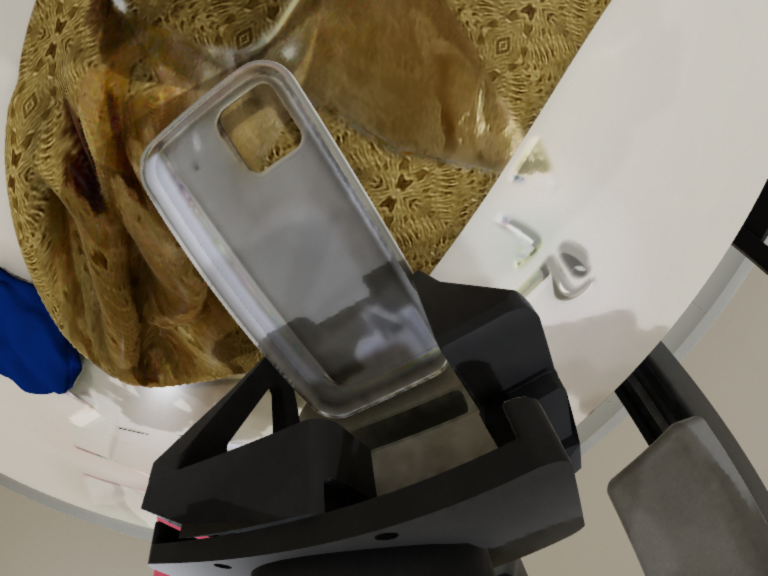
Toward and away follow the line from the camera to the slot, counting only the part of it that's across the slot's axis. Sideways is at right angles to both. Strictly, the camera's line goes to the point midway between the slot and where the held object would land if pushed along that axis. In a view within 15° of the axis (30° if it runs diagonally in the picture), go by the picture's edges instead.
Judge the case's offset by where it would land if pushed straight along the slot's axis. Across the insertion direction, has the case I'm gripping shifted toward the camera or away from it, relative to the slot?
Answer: It has shifted away from the camera.

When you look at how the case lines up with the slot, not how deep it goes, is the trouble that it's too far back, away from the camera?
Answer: Yes

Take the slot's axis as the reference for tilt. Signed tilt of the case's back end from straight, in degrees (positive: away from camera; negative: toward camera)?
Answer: +14°

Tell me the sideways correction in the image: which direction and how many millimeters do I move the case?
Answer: Left, 13 mm
